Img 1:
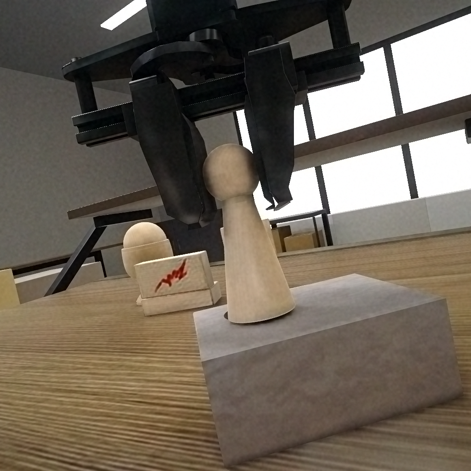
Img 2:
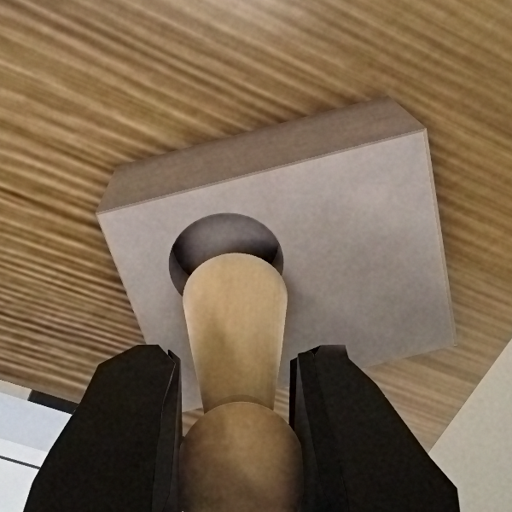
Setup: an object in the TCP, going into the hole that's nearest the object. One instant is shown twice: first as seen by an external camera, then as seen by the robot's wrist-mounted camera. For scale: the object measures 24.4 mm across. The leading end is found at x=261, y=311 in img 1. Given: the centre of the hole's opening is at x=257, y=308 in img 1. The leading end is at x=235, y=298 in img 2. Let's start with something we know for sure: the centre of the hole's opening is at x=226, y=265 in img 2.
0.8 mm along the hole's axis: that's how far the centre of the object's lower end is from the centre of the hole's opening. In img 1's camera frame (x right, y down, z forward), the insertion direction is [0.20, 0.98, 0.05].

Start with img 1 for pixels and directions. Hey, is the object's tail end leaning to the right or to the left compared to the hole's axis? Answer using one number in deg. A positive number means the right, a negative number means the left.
-1
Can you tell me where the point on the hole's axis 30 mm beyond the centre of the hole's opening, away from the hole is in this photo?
x=241, y=231
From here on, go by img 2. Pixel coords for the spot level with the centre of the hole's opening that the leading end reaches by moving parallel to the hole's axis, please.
x=235, y=297
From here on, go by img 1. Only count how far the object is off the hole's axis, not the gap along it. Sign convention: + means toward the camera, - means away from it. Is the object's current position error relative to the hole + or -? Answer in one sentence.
The error is +.
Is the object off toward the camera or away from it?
toward
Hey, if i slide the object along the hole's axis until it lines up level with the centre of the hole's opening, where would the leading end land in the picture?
x=262, y=314
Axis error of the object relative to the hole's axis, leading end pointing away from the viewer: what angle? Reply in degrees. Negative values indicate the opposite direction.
-1
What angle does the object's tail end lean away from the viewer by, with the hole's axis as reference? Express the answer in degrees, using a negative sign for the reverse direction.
1
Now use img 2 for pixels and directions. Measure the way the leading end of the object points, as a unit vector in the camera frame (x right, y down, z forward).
[-0.05, -0.36, 0.93]
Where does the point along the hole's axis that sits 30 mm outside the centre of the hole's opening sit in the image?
x=229, y=346
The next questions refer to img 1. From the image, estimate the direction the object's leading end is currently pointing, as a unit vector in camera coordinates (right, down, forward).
[0.22, 0.98, 0.04]
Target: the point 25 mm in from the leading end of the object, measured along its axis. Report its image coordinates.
x=246, y=243
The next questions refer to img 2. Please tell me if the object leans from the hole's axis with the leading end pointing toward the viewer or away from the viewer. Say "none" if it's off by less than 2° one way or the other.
none
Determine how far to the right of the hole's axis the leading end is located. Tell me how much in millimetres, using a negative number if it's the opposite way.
2
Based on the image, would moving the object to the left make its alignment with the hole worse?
No
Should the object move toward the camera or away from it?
toward
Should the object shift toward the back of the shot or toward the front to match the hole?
Toward the front
